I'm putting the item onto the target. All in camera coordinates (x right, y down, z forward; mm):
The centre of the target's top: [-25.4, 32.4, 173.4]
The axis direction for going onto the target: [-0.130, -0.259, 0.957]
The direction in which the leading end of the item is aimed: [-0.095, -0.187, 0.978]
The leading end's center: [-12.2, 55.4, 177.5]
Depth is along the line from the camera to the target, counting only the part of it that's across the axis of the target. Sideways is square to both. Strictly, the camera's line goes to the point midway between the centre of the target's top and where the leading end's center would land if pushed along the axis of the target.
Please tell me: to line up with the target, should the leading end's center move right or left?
Left
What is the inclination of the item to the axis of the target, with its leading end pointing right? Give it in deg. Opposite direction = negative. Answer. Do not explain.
2
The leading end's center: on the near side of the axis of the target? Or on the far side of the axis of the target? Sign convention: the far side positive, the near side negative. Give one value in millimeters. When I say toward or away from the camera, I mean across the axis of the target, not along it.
23.5
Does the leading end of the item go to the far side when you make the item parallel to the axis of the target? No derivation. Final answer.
No
